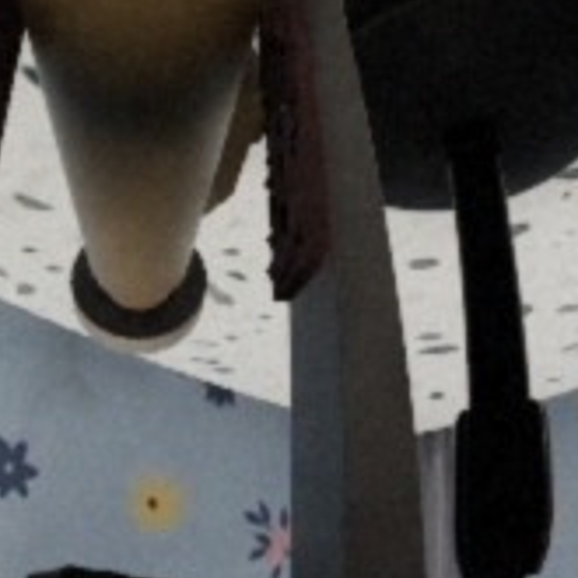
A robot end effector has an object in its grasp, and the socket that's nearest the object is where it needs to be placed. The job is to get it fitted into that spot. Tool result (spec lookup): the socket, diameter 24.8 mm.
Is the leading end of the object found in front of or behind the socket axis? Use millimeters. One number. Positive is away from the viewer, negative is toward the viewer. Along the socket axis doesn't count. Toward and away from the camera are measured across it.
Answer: -1

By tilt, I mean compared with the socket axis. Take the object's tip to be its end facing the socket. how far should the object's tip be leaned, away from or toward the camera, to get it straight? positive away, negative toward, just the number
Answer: -8.4°

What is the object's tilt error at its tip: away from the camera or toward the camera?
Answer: The tip is off by 8.4° away from the camera.

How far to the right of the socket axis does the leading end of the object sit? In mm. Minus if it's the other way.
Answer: 0
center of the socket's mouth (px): [138, 277]
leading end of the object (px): [138, 277]
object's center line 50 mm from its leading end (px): [139, 219]
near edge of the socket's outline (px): [138, 312]
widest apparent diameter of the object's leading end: 71 px
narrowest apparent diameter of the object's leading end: 66 px
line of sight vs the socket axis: 25.8°

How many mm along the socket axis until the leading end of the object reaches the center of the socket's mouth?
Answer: Unclear at this size: probably 0 to 12 mm. A closer look would help.
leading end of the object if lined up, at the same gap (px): [139, 275]
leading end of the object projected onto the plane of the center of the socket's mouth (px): [138, 279]
